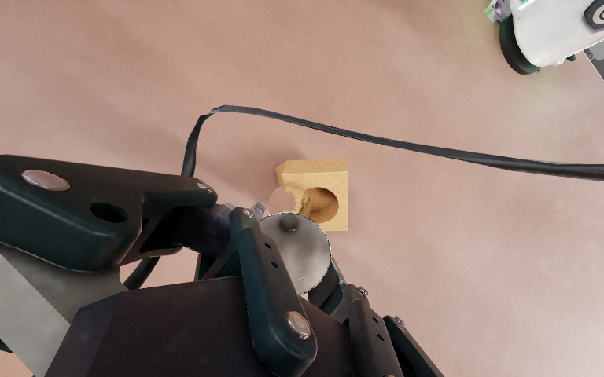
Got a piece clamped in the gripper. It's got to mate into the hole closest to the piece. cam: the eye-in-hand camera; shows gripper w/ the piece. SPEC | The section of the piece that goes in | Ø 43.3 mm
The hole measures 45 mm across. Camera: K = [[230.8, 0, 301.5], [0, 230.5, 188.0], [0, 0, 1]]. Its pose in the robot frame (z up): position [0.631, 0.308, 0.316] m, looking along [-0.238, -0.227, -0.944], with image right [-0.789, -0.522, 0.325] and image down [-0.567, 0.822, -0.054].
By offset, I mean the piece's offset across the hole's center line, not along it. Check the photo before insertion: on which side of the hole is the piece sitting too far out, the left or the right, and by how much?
The left, 28.2 mm

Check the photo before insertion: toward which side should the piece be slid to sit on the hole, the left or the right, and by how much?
The right, 28.2 mm

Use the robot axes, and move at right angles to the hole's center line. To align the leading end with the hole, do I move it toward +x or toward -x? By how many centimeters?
2.52 cm -x

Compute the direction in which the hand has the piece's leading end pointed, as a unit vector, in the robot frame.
[-0.12, -0.33, -0.93]

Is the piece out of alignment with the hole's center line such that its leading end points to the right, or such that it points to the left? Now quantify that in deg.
4° left

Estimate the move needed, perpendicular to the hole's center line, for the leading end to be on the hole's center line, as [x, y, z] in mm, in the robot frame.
[-25.2, -10.3, 7.9]

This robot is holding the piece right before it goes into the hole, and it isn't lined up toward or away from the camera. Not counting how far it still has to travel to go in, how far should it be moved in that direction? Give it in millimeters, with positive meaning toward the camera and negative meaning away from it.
-2.8 mm

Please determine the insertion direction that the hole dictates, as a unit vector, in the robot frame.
[0.00, -0.61, -0.79]

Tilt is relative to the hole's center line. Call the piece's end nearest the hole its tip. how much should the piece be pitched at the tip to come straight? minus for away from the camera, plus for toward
+19°

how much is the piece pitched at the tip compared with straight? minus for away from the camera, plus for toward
-19°
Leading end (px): (289, 205)
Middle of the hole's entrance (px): (317, 206)
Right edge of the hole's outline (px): (338, 208)
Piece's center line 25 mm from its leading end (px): (289, 211)
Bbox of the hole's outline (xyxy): [296, 187, 338, 223]
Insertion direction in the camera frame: [0.06, -0.46, 0.89]
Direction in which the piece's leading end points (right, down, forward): [-0.04, -0.16, 0.99]
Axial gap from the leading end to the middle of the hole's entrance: 0.89 cm
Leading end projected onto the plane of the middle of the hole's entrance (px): (290, 200)
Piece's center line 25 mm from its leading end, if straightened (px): (286, 219)
